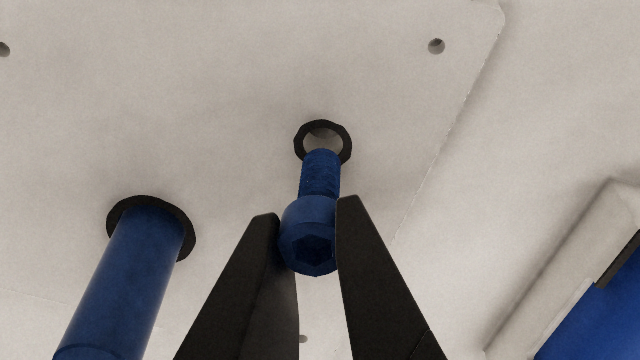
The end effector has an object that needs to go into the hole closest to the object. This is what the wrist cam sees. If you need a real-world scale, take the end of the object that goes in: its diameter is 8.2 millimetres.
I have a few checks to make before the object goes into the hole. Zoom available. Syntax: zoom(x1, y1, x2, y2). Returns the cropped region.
zoom(240, 60, 430, 250)
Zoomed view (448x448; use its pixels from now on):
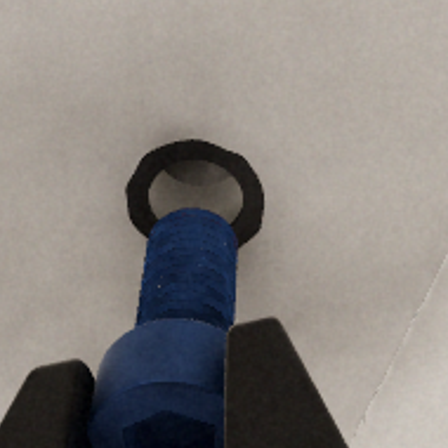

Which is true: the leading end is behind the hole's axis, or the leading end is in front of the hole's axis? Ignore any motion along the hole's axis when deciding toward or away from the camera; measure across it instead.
behind

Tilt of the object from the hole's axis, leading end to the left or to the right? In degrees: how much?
right, 1°

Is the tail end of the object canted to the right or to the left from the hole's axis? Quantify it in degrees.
left, 1°
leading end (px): [192, 243]
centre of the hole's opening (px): [195, 201]
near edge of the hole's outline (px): [198, 159]
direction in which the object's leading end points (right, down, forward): [0.06, -0.56, 0.82]
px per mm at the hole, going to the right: 10.8
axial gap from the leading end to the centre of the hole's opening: 4.7 mm
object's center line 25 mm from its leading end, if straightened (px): [178, 422]
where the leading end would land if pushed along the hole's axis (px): [194, 215]
